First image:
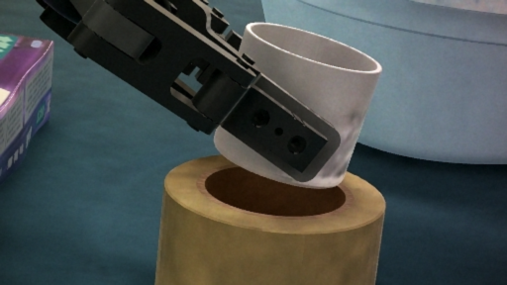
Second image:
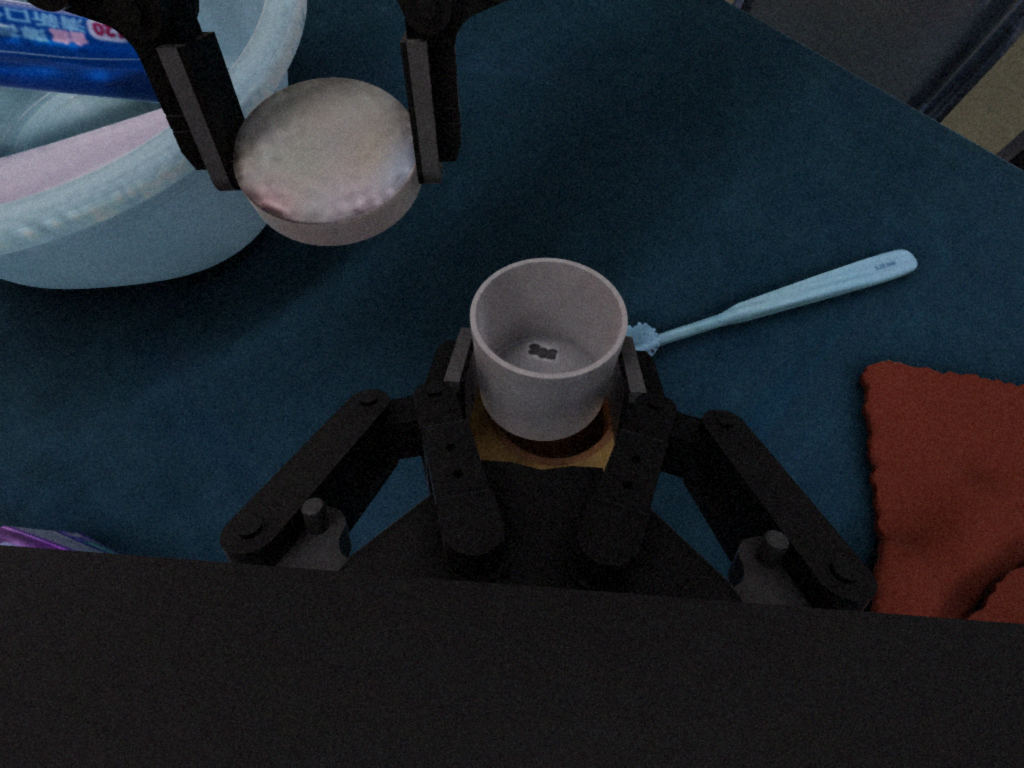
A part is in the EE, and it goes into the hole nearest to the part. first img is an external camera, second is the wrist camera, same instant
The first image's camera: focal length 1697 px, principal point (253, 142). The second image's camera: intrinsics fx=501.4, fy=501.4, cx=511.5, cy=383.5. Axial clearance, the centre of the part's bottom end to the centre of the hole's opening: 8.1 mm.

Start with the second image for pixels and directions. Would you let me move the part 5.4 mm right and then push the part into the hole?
Not yet. Tilt the part's rear end 3° right and 11° toward the camera, pivoting on its leading end. Then make that move, and guide it straight in.
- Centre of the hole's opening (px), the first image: (275, 190)
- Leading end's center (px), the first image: (276, 163)
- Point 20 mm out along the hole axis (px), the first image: (281, 137)
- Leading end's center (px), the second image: (541, 387)
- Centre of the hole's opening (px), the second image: (553, 397)
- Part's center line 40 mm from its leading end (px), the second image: (547, 322)
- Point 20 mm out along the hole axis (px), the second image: (557, 379)
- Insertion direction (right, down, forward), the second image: [0.00, 0.36, 0.93]
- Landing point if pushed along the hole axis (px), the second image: (540, 394)
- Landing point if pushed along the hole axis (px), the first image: (274, 185)
